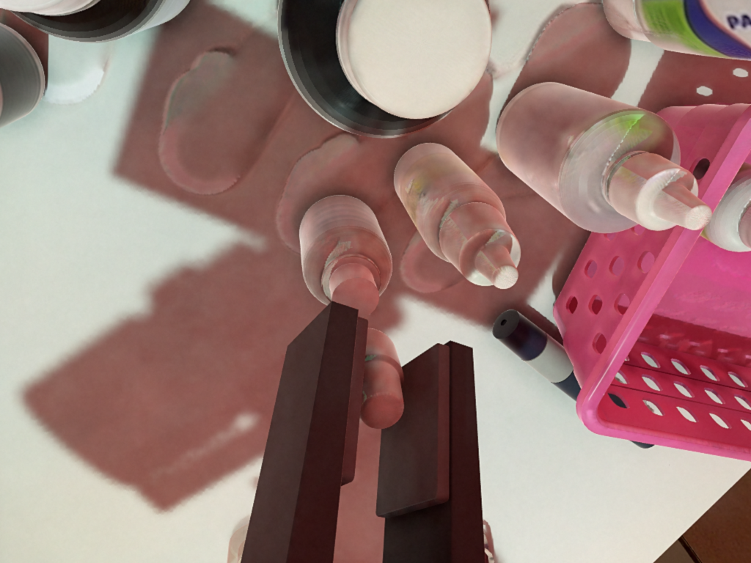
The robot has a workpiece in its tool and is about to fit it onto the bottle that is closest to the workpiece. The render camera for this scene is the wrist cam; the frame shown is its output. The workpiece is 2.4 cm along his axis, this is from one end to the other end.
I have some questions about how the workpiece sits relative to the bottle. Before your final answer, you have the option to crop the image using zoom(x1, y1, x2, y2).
zoom(260, 250, 480, 470)
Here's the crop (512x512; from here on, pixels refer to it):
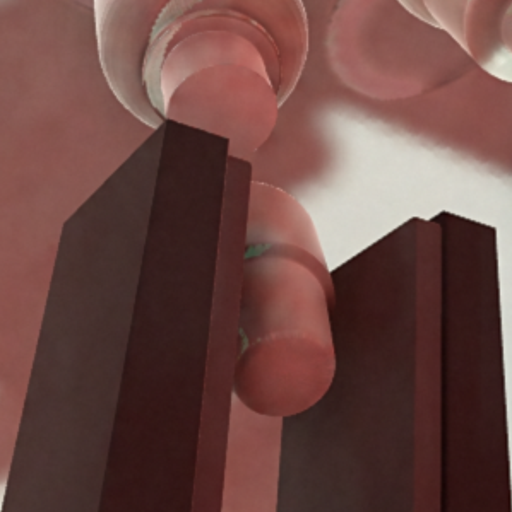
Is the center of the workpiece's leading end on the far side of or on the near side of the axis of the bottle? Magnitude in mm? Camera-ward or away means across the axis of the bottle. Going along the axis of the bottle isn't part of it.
4.8 mm to the far side
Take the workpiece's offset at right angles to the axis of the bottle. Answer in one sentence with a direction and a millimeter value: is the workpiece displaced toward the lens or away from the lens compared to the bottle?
It is displaced 4.8 mm away from the lens.
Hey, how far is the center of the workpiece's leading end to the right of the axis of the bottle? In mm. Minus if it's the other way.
-2.4
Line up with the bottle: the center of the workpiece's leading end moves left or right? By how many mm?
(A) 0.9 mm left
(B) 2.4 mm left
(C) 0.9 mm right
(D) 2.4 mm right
D
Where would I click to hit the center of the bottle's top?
[222, 114]
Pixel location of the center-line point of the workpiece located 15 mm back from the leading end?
[264, 327]
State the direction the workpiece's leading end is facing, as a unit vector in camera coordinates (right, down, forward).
[-0.24, -0.37, 0.90]
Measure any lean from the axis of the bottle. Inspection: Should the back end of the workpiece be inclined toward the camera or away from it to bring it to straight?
The back end should be inclined 4° away from the camera.
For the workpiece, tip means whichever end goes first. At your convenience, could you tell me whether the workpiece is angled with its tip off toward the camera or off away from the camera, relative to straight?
Away
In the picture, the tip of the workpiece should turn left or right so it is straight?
right
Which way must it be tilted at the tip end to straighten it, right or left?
right
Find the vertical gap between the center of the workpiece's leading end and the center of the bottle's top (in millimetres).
24.2
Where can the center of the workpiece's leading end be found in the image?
[233, 256]
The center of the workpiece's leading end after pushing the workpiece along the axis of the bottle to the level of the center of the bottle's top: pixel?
[210, 149]
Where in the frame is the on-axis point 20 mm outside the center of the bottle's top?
[241, 197]
